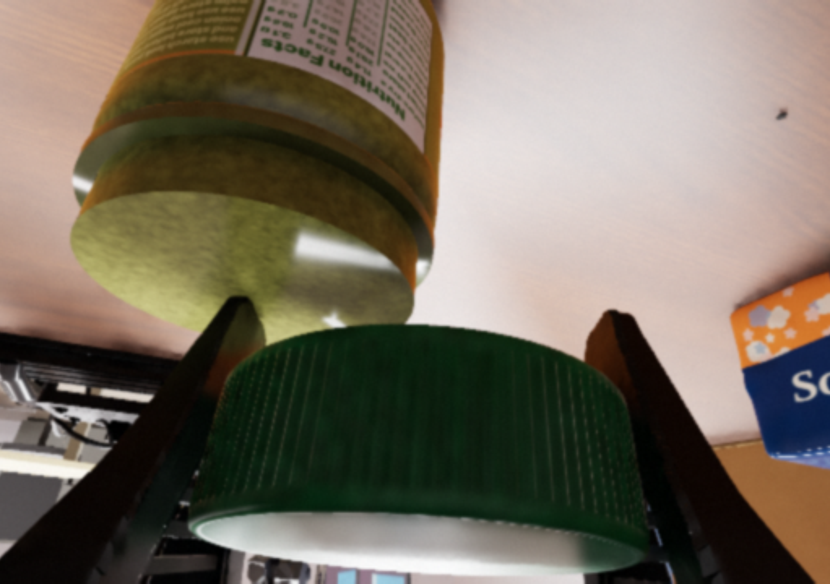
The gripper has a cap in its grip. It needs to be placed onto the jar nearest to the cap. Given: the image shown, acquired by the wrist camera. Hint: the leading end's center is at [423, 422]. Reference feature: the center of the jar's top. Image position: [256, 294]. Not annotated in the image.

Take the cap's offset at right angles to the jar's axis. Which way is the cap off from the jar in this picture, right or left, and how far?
Right, 32.6 mm
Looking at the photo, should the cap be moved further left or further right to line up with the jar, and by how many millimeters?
Further left, 32.6 mm
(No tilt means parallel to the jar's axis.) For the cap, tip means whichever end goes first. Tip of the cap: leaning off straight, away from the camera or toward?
Away
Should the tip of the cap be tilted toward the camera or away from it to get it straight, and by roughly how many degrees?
Toward the camera, 8°
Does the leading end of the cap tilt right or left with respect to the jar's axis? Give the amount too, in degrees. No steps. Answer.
1° right
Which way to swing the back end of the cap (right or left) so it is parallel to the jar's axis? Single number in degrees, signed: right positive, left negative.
1
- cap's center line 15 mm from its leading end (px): [418, 515]
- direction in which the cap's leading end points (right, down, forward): [0.05, -0.82, 0.58]
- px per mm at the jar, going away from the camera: 2.4
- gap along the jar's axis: 20.3 mm
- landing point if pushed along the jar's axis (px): [430, 315]
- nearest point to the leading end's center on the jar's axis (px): [229, 403]
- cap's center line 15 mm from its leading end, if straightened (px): [417, 517]
